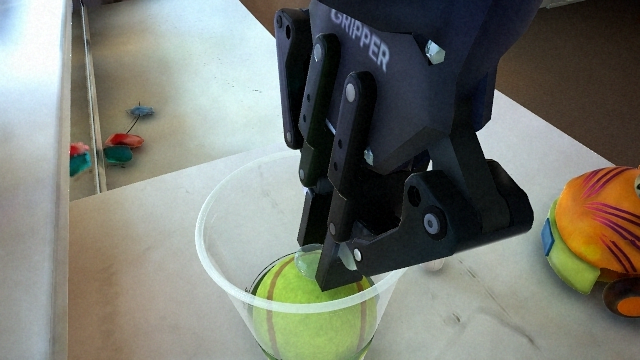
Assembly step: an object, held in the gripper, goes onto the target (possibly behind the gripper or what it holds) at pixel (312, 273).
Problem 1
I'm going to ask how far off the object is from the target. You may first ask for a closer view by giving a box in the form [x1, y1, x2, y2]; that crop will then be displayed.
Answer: [270, 230, 370, 330]
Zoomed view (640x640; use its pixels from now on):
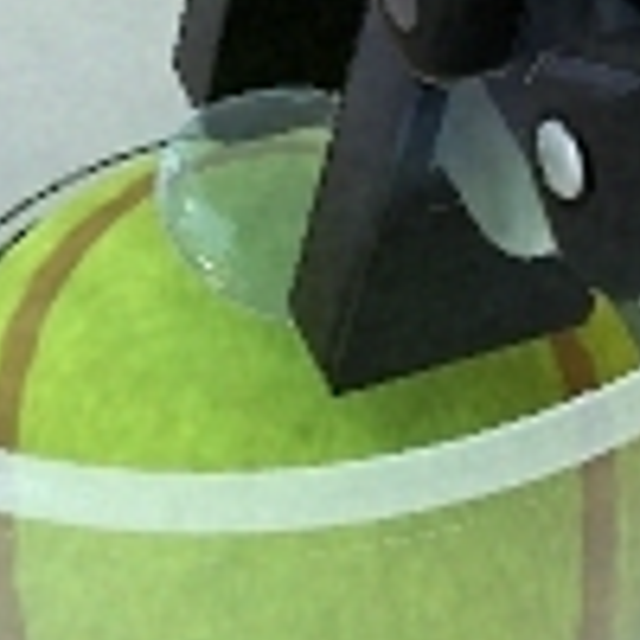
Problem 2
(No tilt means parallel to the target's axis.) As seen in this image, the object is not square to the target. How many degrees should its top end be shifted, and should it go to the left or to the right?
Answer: 16.6 degrees, to the left
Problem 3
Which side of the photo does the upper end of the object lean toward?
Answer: The right.
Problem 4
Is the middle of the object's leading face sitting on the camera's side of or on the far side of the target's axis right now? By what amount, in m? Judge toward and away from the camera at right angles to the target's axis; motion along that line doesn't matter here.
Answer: 0.000 m
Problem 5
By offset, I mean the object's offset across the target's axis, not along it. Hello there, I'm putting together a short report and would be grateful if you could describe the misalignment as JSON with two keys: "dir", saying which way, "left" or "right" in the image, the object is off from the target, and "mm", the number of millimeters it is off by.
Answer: {"dir": "right", "mm": 2}
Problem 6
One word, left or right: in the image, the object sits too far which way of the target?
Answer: right
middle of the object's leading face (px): (286, 227)
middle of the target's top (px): (269, 278)
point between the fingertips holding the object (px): (373, 196)
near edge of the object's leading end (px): (294, 338)
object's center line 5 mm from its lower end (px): (303, 183)
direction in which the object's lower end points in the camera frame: [-0.25, 0.75, 0.61]
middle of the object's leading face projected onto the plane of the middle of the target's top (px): (290, 281)
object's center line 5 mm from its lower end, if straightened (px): (284, 182)
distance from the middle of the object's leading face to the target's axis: 0.002 m
